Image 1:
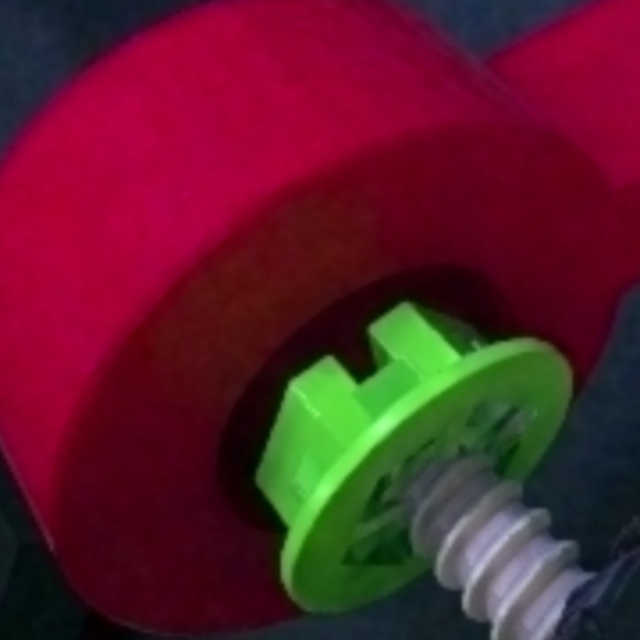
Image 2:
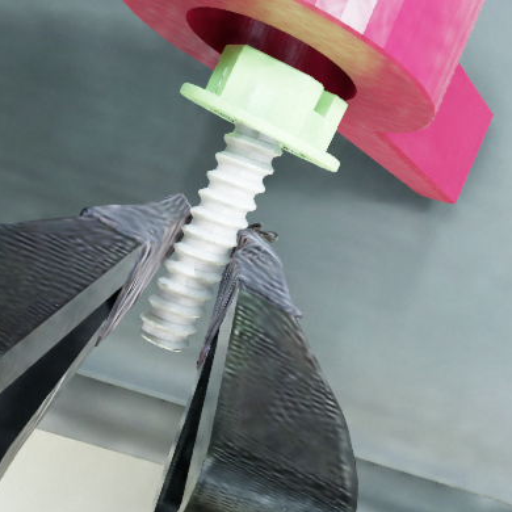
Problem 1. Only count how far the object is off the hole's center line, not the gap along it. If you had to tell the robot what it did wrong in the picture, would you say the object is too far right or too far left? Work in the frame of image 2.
I'd say it's too far right.
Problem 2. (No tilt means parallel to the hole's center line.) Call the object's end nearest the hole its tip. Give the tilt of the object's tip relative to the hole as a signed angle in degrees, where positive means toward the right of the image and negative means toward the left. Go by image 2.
+3°
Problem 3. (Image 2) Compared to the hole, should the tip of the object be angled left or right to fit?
Left.
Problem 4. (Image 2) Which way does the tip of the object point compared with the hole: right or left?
Right
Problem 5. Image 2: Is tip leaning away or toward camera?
toward
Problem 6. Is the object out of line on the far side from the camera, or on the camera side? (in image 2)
On the camera side, 6.4 mm.
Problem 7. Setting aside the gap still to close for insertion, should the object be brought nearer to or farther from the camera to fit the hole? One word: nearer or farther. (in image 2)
farther
